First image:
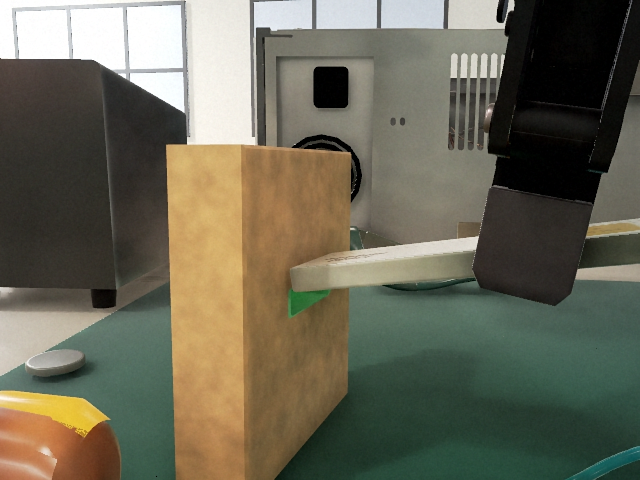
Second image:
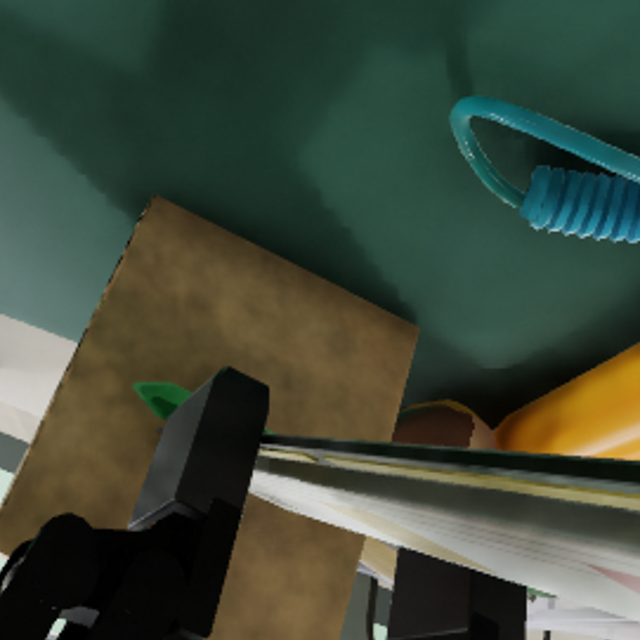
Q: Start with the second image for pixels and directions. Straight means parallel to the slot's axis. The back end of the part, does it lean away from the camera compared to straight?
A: No
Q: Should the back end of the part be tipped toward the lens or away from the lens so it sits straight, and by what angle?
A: Away from the lens, 6°
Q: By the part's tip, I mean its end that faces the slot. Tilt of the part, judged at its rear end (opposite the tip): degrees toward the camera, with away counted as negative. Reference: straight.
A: 6°
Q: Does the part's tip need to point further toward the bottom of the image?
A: Yes
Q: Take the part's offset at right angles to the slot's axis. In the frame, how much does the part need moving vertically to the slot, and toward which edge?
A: 8.5 mm, toward the top edge
